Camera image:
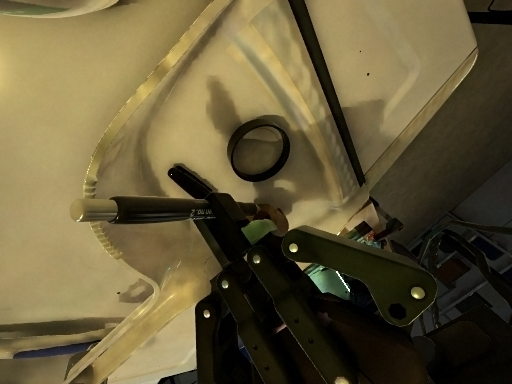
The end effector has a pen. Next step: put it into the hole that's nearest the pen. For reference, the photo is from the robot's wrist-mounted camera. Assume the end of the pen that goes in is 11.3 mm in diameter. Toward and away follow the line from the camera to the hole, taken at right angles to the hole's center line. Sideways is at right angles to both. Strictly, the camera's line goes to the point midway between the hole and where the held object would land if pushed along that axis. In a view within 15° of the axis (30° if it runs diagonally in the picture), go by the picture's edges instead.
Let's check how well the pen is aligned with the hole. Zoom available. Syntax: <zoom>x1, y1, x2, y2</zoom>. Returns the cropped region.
<zoom>210, 150, 310, 250</zoom>
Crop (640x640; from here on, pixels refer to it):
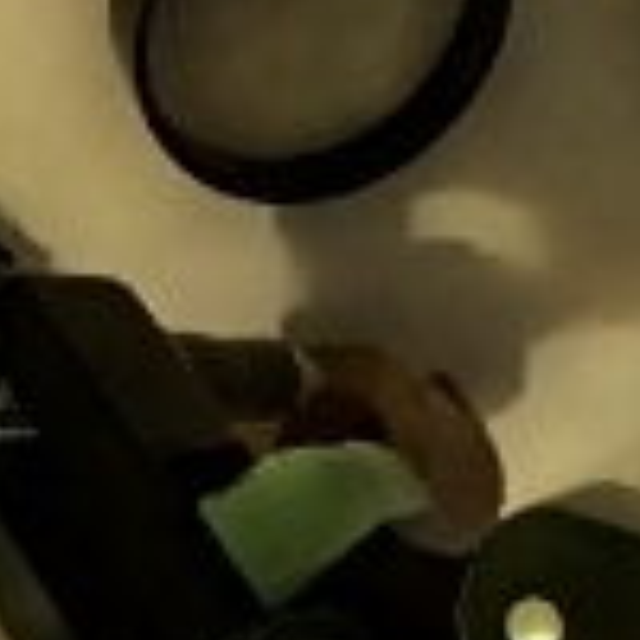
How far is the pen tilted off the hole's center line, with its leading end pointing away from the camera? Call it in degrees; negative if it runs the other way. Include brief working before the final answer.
Leading end at (316, 379)
30 mm back along its center line: (227, 380)
If it were straight, that would be at (227, 325)
The difference has a component of 22.9 px toward the camera
At about 7.06 px/mm, that's 22.9 / 7.06 = 3.2 mm
Its back end leans asin(3.2 / 30) = 6° that way, so its leading end points away from the camera
Final answer: +6
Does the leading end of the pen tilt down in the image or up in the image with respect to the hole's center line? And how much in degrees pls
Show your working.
Leading end at (316, 379)
30 mm back along its center line: (227, 380)
If it were straight, that would be at (227, 325)
The difference has a component of 47.8 px down in the image
At about 8.1 px/mm, that's 47.8 / 8.1 = 5.9 mm
Its back end leans asin(5.9 / 30) = 11° that way, so its leading end points up in the image
Final answer: 11° up
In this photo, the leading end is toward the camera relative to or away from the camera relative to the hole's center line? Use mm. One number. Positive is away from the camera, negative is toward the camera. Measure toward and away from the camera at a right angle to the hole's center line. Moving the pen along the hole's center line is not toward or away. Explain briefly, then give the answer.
Leading end at (316, 379), hole at (330, 445)
Gap along the axis ≈ 3.2 mm
Pushed straight in, it lands at (324, 383)
Its miss has a component of 34.3 px away from the camera
Scale that way ≈ 6.35 px/mm
Offset = 34.3 / 6.35 = 5.4 mm
Final answer: +5.4
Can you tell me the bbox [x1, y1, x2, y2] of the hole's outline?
[275, 387, 386, 504]
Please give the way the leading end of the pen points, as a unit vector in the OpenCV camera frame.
[0.38, 0.07, 0.92]
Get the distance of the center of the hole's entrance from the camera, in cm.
20.1 cm
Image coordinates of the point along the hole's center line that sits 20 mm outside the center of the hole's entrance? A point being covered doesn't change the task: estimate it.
(275, 417)
